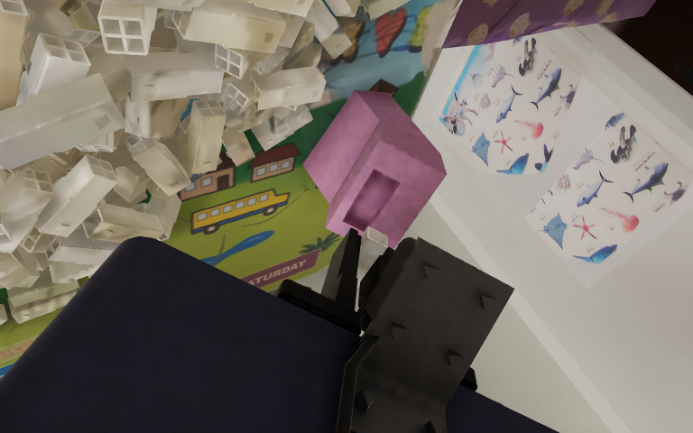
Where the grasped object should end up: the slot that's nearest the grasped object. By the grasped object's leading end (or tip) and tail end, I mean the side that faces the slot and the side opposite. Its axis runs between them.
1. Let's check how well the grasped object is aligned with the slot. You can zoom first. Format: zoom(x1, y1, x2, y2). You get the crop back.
zoom(250, 130, 450, 330)
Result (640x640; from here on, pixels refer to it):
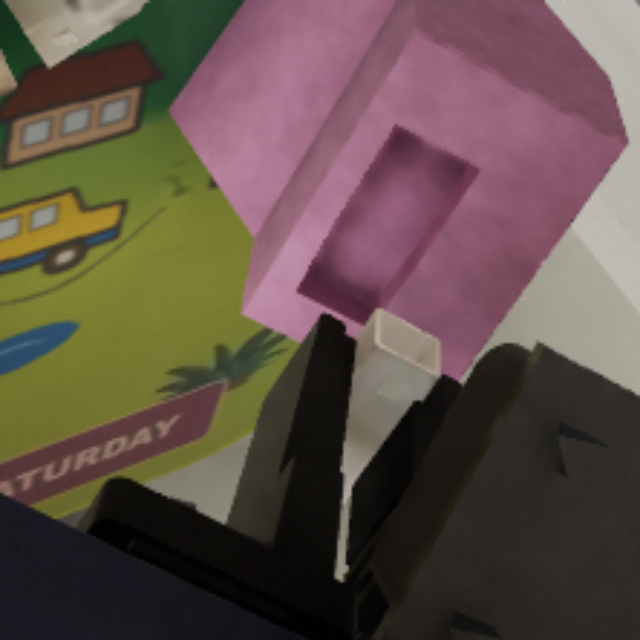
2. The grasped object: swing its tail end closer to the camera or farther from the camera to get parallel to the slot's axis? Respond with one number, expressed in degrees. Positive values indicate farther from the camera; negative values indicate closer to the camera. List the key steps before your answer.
Leading end at (358, 395)
10 mm back along its center line: (355, 436)
If it were straight, that would be at (356, 437)
The difference has a component of 0.9 px closer to the camera
At about 6.43 px/mm, that's 0.9 / 6.43 = 0.1 mm
Its tail end leans asin(0.1 / 10) = 1° that way, so its leading end points farther from the camera
Final answer: 1
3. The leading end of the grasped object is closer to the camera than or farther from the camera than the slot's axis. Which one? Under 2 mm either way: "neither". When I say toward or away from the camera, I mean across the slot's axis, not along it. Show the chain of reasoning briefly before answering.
Leading end at (358, 395), slot at (384, 231)
Gap along the axis ≈ 20.7 mm
Pushed straight in, it lands at (362, 316)
Its miss has a component of 86.2 px farther from the camera
Scale that way ≈ 6.11 px/mm
Offset = 86.2 / 6.11 = 14.1 mm
Final answer: farther
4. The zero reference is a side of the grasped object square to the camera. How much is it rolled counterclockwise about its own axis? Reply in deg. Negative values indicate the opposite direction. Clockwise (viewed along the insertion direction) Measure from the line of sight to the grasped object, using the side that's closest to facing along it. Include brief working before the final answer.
Across its leading end, its midline runs from (327, 379) to (389, 410)
Square to the camera, that would run from (322, 392) to (394, 397)
So it's rolled about 27° clockwise
Final answer: -27
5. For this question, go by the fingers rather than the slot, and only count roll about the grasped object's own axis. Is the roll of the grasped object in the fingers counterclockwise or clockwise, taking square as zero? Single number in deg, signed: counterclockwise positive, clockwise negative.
0
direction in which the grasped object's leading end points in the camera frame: [0.07, -0.47, 0.88]
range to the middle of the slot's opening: 22.2 cm
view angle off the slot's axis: 27°
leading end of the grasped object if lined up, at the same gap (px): (382, 304)
